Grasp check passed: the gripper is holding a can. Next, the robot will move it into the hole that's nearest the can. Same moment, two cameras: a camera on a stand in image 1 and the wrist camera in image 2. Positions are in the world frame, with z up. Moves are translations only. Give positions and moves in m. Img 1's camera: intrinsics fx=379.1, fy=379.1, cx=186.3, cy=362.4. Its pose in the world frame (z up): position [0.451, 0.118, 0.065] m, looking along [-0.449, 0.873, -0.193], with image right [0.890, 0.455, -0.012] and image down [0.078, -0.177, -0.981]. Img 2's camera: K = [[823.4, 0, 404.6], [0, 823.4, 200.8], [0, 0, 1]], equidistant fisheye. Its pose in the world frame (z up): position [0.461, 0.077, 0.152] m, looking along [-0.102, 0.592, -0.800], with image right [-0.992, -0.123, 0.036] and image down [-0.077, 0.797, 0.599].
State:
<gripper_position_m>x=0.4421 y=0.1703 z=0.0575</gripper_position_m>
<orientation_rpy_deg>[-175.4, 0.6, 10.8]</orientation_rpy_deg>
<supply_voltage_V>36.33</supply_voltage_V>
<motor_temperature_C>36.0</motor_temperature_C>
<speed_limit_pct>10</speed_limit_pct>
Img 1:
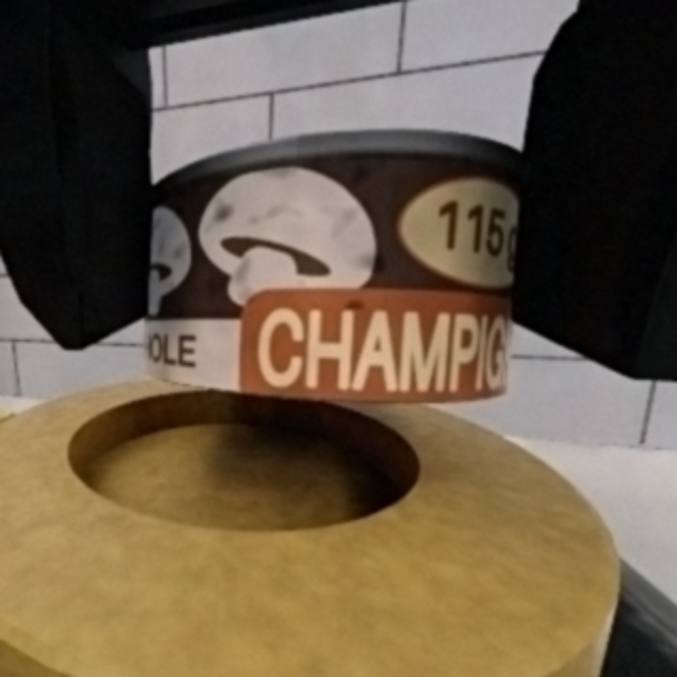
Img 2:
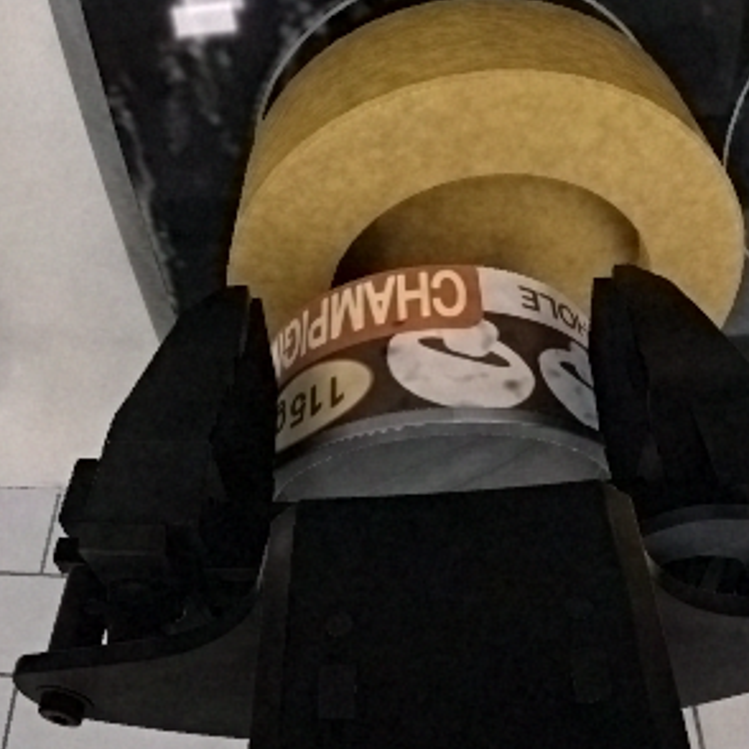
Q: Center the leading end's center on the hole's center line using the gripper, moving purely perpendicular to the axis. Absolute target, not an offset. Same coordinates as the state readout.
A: x=0.4305 y=0.1629 z=0.0575
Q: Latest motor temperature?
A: 36.0 C
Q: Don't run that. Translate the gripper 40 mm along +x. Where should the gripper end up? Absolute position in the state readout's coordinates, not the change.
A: x=0.4821 y=0.1703 z=0.0575
